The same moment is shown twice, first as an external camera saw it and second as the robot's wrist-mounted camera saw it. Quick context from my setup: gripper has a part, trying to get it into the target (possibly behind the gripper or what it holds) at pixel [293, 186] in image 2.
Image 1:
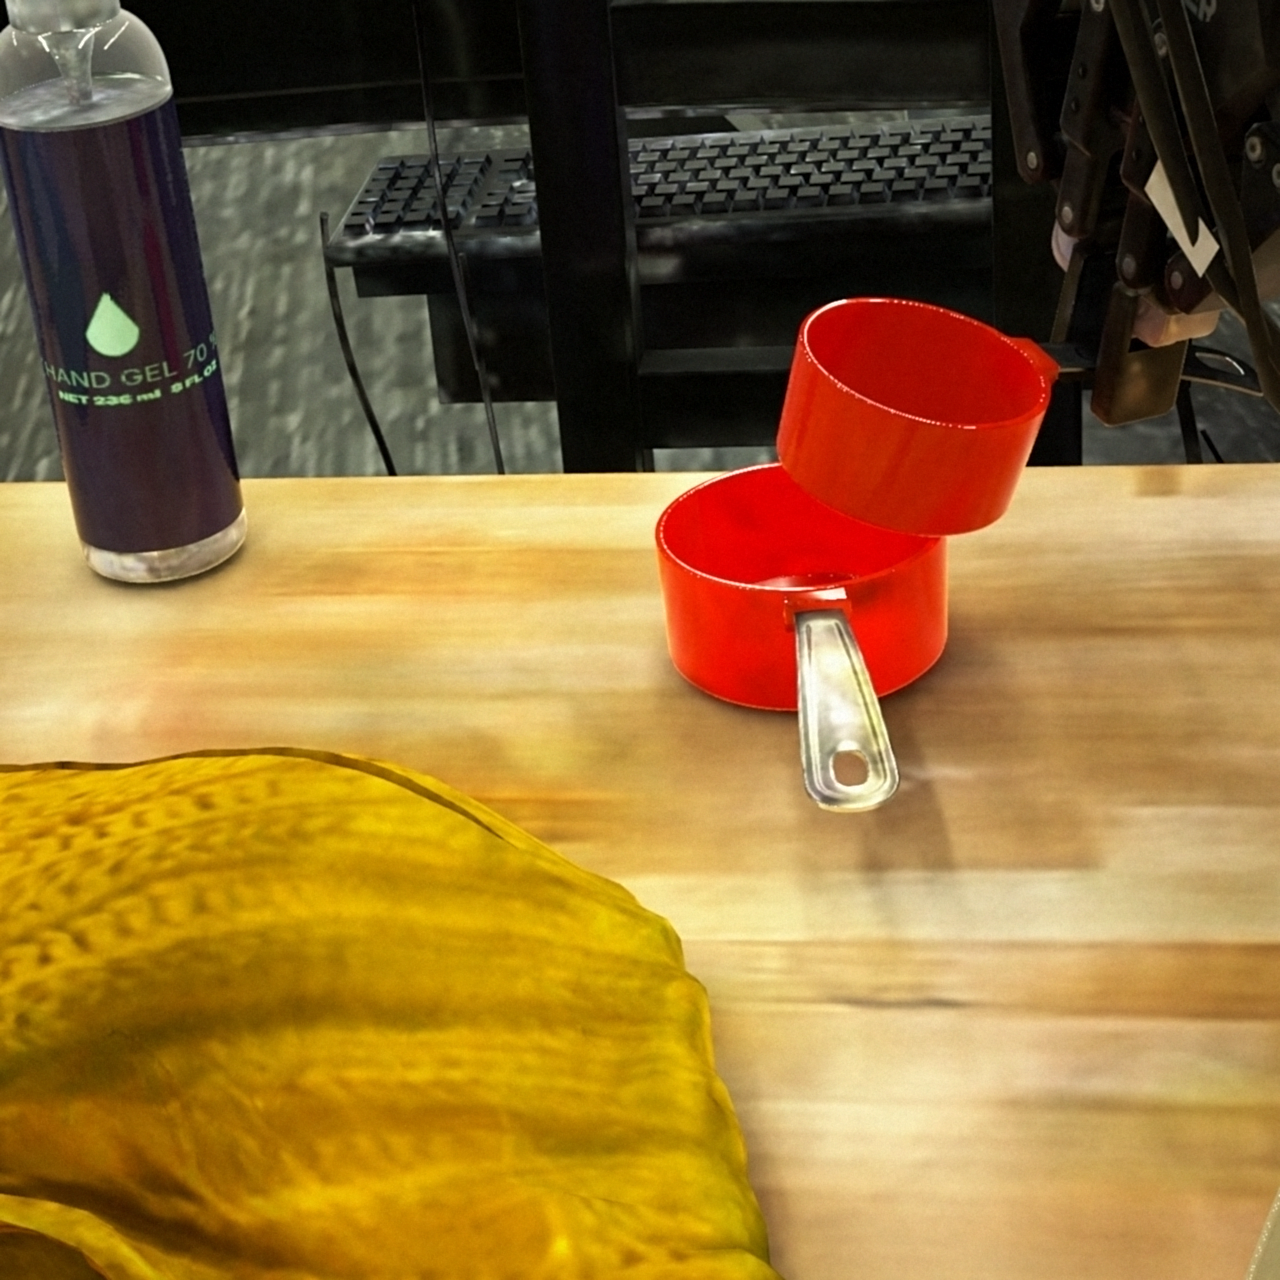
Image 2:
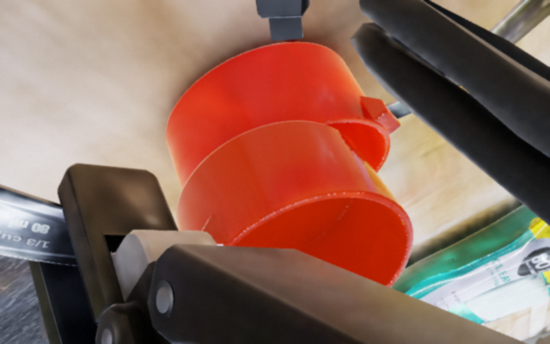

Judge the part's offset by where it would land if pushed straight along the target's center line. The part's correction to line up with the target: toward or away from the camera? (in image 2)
Away
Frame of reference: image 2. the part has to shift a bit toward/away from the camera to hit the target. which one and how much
away, 22.2 mm
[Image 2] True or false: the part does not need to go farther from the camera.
False
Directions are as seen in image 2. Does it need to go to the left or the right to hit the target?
right
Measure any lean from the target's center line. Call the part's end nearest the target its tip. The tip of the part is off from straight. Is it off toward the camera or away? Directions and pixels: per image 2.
away
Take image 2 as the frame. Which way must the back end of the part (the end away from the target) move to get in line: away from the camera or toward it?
Away from the camera
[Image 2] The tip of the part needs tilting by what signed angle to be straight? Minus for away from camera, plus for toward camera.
+17°
